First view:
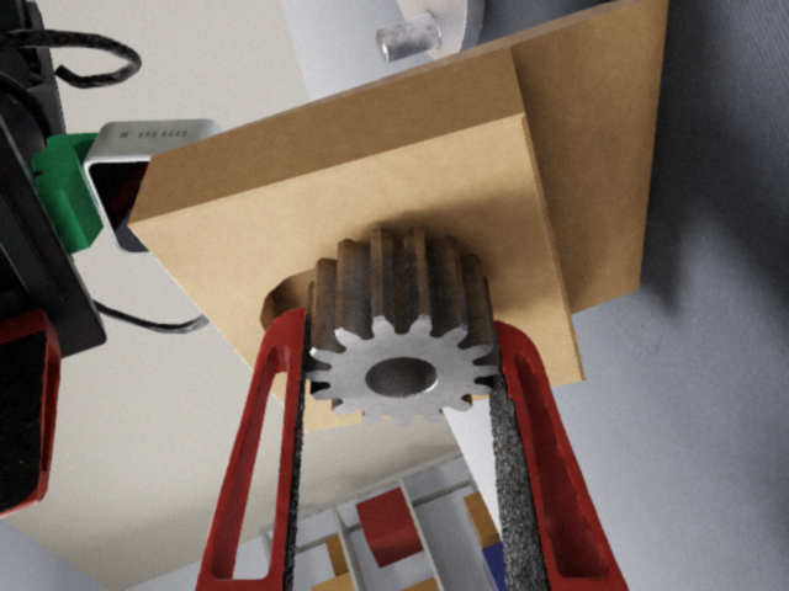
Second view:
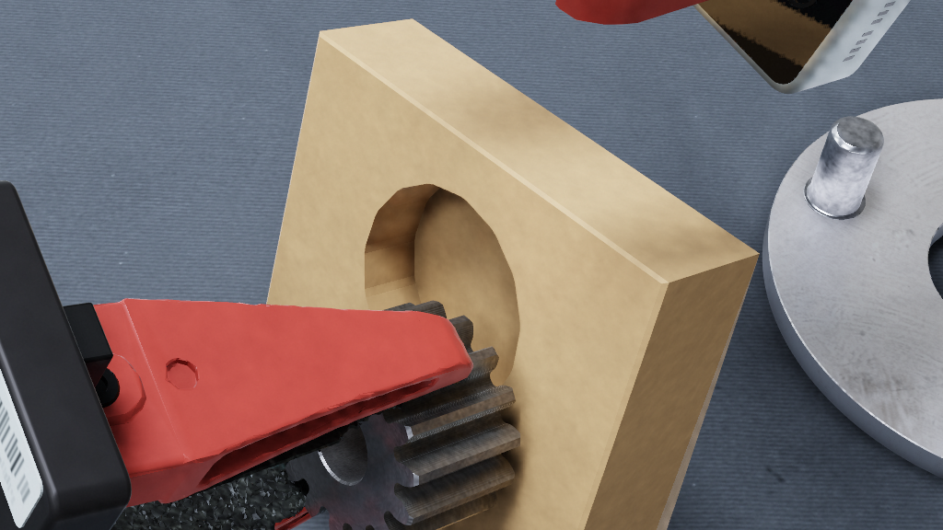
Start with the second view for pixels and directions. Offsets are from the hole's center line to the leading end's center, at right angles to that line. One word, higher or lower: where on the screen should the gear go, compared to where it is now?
higher
